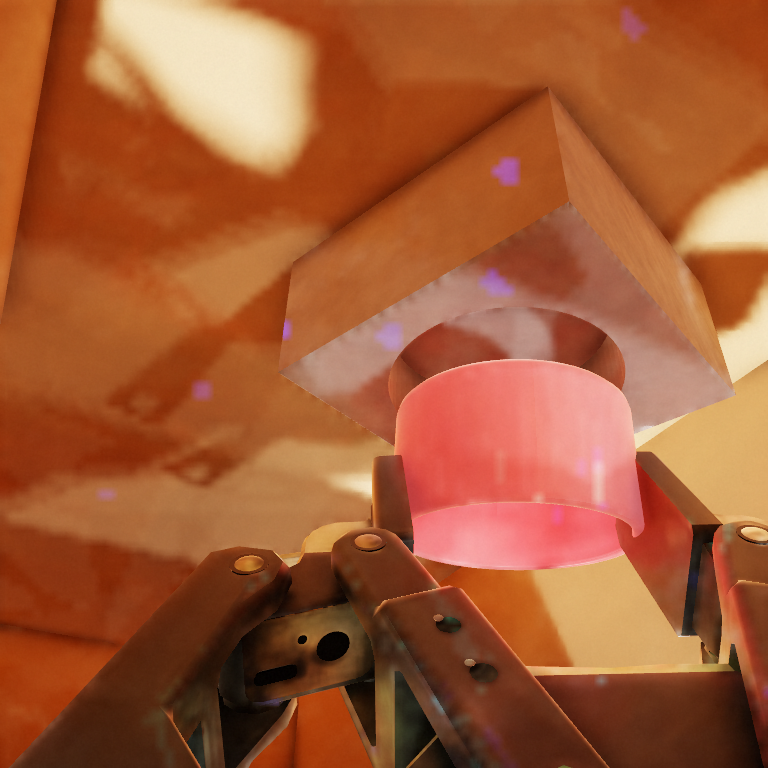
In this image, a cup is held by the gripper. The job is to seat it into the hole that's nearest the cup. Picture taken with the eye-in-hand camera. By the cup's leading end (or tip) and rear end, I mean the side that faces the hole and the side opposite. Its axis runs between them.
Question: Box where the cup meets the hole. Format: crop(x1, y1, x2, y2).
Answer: crop(368, 270, 768, 670)
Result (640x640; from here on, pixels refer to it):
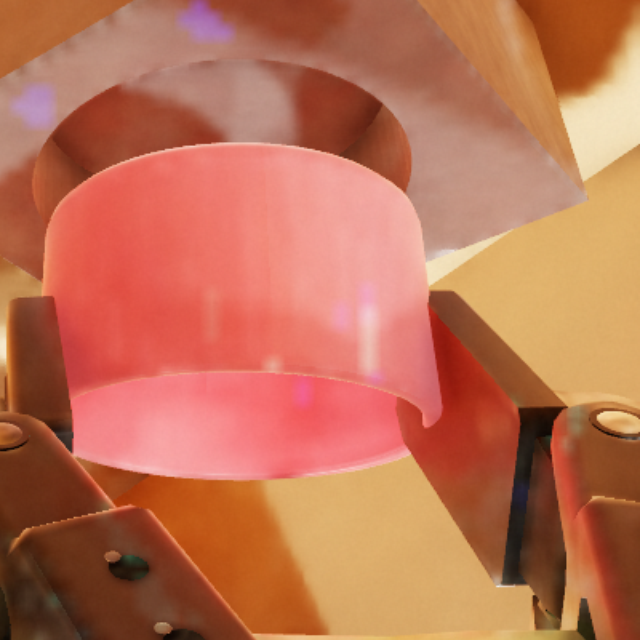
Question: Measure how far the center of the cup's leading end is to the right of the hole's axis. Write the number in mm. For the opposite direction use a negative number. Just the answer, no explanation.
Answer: 0.9
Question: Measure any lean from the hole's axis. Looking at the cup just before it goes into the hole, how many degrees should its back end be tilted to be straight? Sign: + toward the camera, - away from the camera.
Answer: +10°
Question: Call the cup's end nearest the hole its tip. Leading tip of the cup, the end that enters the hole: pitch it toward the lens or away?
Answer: Away
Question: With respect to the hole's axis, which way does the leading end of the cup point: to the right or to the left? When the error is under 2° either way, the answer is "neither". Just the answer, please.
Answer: right
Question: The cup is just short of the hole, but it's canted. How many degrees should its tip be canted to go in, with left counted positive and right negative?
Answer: +3°
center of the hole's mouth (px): (218, 186)
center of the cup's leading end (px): (228, 221)
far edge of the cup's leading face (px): (235, 288)
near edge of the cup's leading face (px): (219, 135)
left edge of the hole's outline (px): (35, 203)
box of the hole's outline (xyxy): [32, 58, 411, 287]
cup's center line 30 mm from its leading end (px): (234, 424)
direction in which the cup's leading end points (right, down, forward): [0.05, -0.89, 0.46]
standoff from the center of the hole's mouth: 6.6 mm
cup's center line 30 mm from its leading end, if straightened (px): (246, 409)
